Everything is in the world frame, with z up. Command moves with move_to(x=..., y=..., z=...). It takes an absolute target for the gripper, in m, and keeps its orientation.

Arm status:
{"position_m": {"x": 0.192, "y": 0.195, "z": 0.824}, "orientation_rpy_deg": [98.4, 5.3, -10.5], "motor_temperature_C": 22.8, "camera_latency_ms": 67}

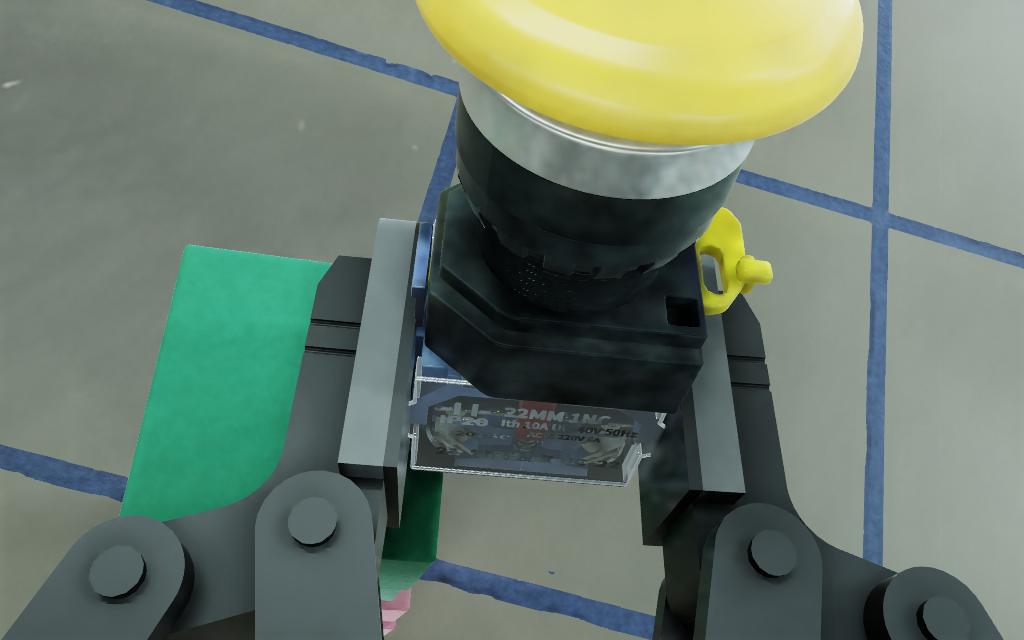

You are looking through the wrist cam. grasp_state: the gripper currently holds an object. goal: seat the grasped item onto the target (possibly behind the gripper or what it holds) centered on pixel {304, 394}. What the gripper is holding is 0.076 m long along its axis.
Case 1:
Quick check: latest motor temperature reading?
22.8 C
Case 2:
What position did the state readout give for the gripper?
{"x": 0.192, "y": 0.195, "z": 0.824}
